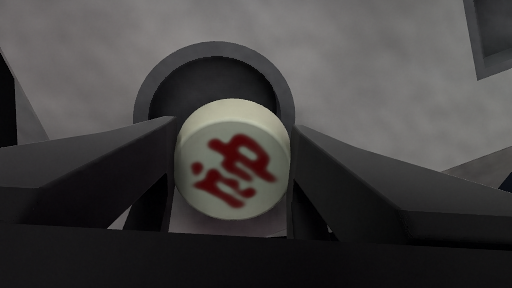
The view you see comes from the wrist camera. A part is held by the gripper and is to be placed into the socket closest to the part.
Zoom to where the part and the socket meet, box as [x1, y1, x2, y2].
[130, 10, 400, 280]
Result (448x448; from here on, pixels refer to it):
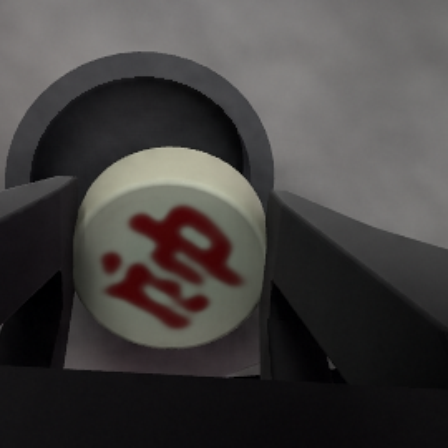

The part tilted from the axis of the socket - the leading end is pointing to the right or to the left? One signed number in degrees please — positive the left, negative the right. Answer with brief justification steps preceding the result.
Leading end at (172, 230)
10 mm back along its center line: (169, 268)
If it were straight, that would be at (179, 260)
The difference has a component of 11.7 px to the left
At about 7.69 px/mm, that's 11.7 / 7.69 = 1.5 mm
Its rear end leans asin(1.5 / 10) = 9° that way, so its leading end points to the right
=> -9

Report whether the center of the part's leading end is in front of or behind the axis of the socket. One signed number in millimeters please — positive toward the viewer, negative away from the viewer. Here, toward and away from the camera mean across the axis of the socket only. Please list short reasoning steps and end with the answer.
Leading end at (172, 230), socket at (142, 185)
Gap along the axis ≈ 4.0 mm
Pushed straight in, it lands at (169, 220)
Its miss has a component of 40.2 px away from the viewer
Scale that way ≈ 6.55 px/mm
Offset = 40.2 / 6.55 = 6.1 mm
=> -6.1

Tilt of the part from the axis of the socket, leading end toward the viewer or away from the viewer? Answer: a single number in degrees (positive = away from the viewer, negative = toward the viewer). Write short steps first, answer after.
Leading end at (172, 230)
10 mm back along its center line: (169, 268)
If it were straight, that would be at (179, 260)
The difference has a component of 5.6 px away from the viewer
At about 6.94 px/mm, that's 5.6 / 6.94 = 0.8 mm
Its rear end leans asin(0.8 / 10) = 5° that way, so its leading end points toward the viewer
=> -5
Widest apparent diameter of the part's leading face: 189 px
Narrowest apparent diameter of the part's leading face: 164 px
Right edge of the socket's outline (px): (249, 160)
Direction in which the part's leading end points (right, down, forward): [0.00, -0.48, 0.88]
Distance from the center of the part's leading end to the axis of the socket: 6.7 mm
